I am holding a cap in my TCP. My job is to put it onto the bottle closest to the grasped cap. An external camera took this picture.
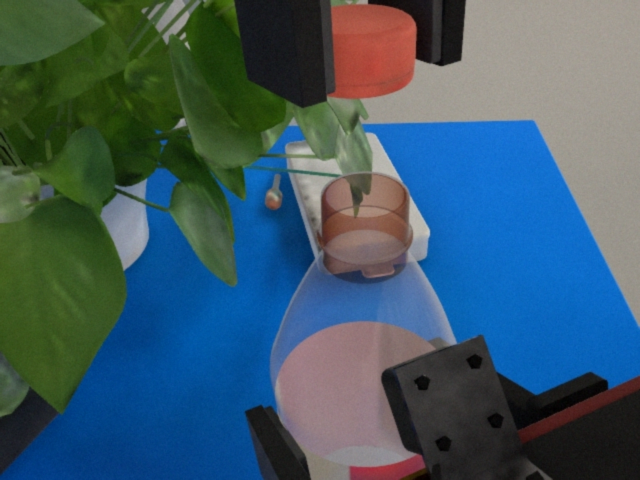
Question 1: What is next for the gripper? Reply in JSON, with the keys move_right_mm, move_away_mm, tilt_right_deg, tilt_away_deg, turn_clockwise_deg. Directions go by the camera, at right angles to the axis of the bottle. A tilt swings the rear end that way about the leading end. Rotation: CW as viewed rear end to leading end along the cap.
{"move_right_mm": 2.5, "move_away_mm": -5.2, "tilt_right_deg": 1, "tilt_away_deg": -2, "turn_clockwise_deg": 0}
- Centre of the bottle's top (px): [365, 194]
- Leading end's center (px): [356, 76]
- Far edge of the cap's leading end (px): [356, 57]
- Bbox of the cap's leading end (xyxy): [299, 56, 413, 99]
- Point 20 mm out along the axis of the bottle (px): [365, 131]
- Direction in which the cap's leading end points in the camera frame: [0.05, 0.82, 0.57]
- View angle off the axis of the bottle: 57°
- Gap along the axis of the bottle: 33.1 mm
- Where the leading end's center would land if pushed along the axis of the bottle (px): [356, 184]
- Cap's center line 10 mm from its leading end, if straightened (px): [356, 39]
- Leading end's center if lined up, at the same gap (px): [366, 85]
